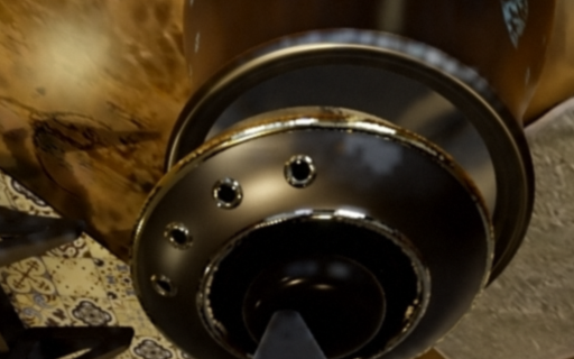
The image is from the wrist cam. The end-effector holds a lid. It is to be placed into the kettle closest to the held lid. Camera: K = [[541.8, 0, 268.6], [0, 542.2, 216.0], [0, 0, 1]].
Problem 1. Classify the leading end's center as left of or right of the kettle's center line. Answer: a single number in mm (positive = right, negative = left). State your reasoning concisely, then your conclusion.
Leading end at (306, 235), kettle at (337, 216)
Gap along the axis ≈ 7.7 mm
Pushed straight in, it lands at (309, 216)
Its miss has a component of 27.4 px left
Scale that way ≈ 3.98 px/mm
Offset = 27.4 / 3.98 = 6.9 mm
Answer: -6.9

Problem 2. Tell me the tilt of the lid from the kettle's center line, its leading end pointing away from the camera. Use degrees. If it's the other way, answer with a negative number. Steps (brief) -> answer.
If it were straight, the lid would be seen about 41° from end-on
It's seen about 40° from end-on
Its back end leans 41 - 40 = 1° towards the camera, so its leading end points away from the camera
Answer: 1

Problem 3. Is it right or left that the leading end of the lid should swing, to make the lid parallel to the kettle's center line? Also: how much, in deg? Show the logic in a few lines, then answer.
Leading end at (306, 235)
20 mm back along its center line: (312, 296)
If it were straight, that would be at (295, 296)
The difference has a component of 16.8 px right
At about 4.69 px/mm, that's 16.8 / 4.69 = 3.6 mm
Its back end leans asin(3.6 / 20) = 10° that way, so its leading end points left
Answer: right, 10°

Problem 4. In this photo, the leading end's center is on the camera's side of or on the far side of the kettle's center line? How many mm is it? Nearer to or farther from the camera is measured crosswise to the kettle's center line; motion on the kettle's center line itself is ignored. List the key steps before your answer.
Leading end at (306, 235), kettle at (337, 216)
Gap along the axis ≈ 7.7 mm
Pushed straight in, it lands at (309, 216)
Its miss has a component of 3.7 px away from the camera
Scale that way ≈ 3.1 px/mm
Offset = 3.7 / 3.1 = 1.2 mm
Answer: far side, 1.2 mm
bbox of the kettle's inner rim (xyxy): [177, 56, 519, 327]
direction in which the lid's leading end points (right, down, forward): [-0.01, -0.62, 0.79]
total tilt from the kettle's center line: 10°
